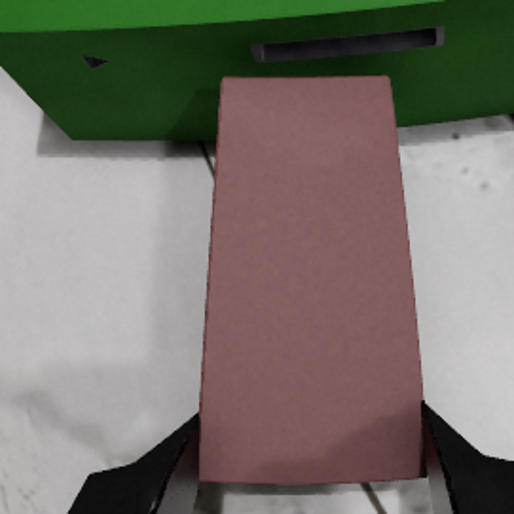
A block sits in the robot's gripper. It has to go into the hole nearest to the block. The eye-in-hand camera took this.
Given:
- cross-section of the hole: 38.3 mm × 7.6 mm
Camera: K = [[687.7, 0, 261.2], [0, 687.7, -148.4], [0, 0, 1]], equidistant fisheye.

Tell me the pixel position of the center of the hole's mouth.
(347, 46)
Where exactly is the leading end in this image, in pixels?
(305, 81)
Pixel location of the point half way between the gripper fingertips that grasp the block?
(313, 412)
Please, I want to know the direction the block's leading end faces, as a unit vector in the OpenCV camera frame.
[0.01, -0.74, 0.68]
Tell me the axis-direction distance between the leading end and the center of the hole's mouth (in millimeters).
5.7 mm
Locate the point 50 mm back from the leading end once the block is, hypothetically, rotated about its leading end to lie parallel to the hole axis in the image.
(305, 311)
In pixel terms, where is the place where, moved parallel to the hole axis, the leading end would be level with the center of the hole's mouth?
(305, 59)
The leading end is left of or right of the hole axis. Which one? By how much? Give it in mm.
Left, 9.3 mm
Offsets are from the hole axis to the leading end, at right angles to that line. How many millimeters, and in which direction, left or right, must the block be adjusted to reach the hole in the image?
9.3 mm, right
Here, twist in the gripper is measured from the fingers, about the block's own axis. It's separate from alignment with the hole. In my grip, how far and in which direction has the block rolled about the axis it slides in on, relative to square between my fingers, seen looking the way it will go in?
7° clockwise
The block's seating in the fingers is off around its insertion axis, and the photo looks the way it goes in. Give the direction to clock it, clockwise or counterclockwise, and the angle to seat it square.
counterclockwise, 7°
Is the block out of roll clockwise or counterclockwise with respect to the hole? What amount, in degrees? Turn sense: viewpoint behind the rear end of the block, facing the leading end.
Clockwise, 12°
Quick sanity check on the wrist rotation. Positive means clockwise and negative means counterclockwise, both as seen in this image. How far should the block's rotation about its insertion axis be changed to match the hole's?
-12°
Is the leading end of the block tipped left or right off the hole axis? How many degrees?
Left, 1°
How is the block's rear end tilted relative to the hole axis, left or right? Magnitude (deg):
Right, 1°
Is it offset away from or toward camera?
Away
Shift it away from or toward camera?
Toward
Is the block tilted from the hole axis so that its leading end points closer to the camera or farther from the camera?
Closer
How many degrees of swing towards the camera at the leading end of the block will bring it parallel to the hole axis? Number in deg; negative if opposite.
-4
